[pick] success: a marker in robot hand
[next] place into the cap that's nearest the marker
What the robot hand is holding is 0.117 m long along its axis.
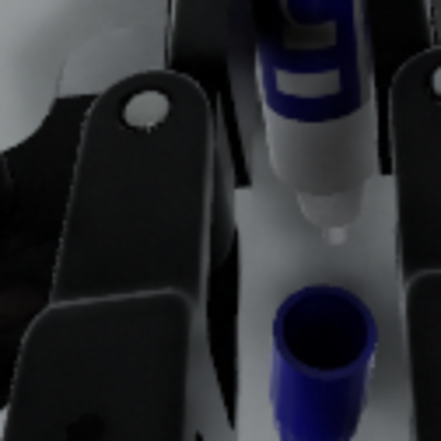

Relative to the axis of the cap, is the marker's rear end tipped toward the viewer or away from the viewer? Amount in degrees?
3° toward
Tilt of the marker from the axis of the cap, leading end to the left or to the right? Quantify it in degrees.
9° right
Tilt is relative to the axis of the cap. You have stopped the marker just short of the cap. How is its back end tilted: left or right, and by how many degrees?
Left, 9°
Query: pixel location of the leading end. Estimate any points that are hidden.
(335, 233)
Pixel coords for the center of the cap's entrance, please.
(325, 330)
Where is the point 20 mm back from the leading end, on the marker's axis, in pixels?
(326, 143)
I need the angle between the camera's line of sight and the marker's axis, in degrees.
40
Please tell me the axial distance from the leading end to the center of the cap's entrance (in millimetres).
24
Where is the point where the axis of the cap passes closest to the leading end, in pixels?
(336, 232)
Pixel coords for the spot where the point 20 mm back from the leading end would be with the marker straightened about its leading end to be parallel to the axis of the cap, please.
(346, 140)
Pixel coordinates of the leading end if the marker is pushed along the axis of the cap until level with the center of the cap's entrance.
(324, 331)
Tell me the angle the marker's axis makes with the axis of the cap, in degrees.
9
